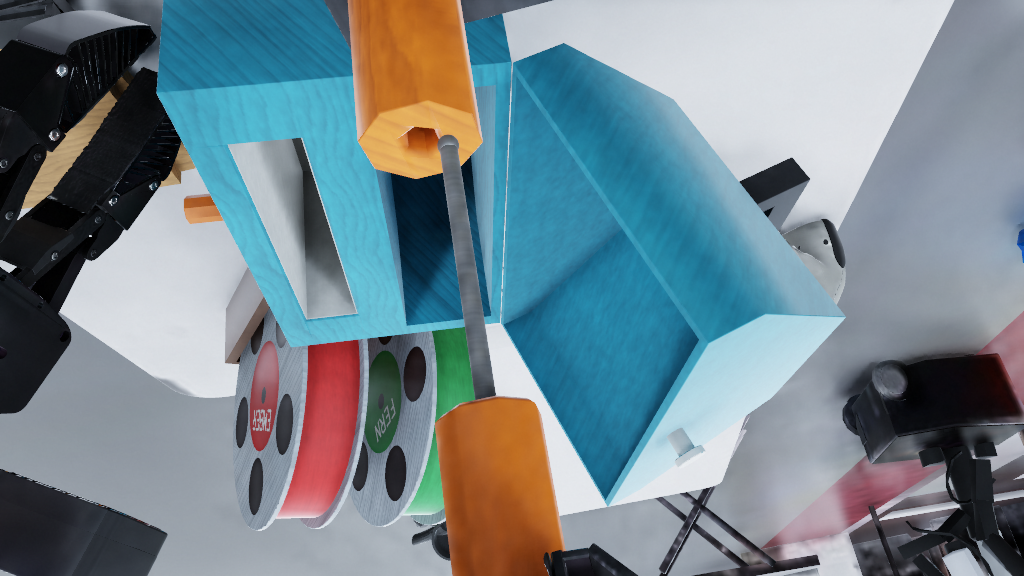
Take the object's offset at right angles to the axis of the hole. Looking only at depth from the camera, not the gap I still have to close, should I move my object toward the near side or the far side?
Toward the far side.
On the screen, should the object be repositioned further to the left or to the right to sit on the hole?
It should be repositioned further to the left.
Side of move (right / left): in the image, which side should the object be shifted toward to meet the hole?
Left
